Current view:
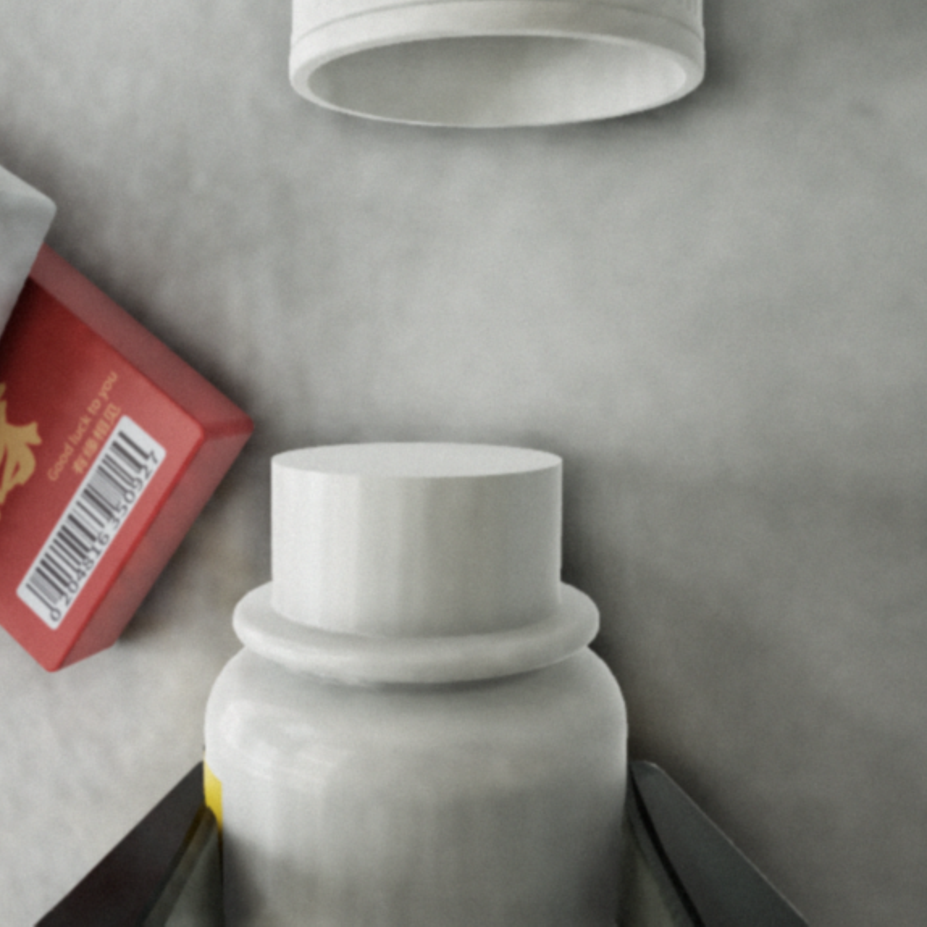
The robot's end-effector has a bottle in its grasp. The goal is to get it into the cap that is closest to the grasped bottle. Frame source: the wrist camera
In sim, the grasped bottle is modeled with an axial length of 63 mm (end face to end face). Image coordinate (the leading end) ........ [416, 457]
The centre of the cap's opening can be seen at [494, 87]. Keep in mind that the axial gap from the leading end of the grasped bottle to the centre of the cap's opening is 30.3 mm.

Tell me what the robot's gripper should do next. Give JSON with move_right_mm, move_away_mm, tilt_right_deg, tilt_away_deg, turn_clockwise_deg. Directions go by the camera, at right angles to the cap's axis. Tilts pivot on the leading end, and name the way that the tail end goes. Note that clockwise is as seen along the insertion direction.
{"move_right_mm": 6.2, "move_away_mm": -3.8, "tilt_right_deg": 0, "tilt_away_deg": 0, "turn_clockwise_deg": 0}
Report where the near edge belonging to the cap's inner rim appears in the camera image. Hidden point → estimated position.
[503, 34]
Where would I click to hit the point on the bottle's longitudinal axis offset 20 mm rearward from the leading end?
[416, 684]
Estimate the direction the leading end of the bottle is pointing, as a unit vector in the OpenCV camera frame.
[0.00, -1.00, -0.07]
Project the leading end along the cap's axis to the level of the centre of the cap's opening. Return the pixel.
[418, 98]
